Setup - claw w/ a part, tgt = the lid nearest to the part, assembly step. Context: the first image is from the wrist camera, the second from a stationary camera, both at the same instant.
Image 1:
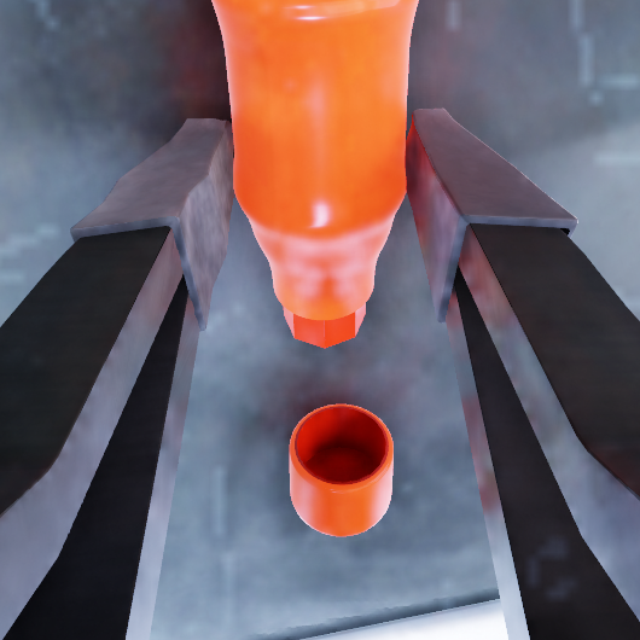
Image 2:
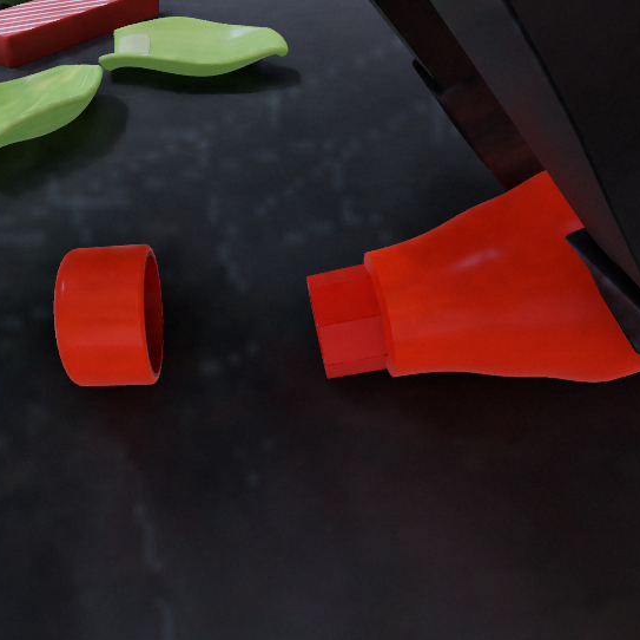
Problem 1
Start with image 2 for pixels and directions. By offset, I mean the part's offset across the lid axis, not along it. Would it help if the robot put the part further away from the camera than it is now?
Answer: No
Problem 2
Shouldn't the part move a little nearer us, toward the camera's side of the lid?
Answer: Yes
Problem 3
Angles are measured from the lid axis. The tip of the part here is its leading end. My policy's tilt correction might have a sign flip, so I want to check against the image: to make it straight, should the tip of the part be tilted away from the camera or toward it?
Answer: The tip should be tilted toward the camera.
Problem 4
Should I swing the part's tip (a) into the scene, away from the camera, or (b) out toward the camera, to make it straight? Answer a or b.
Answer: b
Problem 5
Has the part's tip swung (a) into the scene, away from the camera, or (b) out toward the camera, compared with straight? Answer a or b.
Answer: a
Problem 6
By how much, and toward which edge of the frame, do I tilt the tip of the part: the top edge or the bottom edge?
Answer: 10° toward the top edge
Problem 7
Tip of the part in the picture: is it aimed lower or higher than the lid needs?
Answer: lower
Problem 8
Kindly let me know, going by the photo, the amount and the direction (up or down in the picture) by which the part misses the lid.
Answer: Down, 3 mm
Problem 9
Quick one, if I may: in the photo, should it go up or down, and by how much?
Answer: Up, 3 mm
